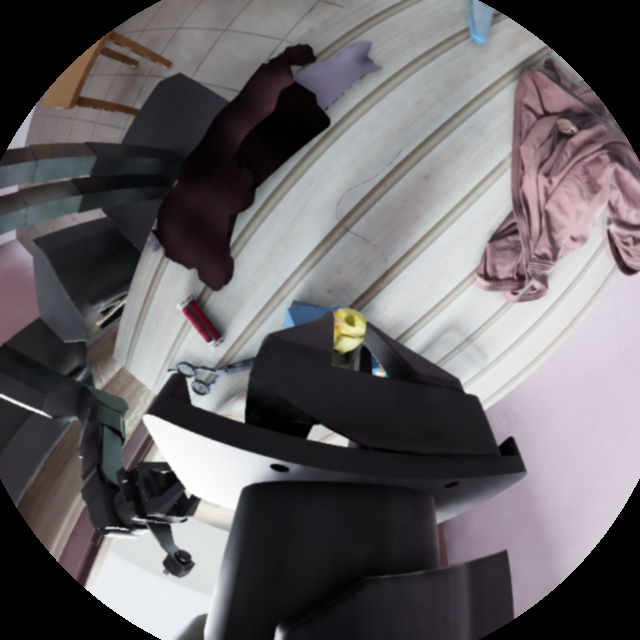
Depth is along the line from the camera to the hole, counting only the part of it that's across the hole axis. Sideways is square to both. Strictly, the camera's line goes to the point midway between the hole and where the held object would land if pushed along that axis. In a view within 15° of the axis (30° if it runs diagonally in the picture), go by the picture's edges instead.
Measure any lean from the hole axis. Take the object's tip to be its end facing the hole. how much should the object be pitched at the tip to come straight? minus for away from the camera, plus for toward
+3°
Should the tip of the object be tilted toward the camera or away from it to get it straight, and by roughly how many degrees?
Toward the camera, 3°
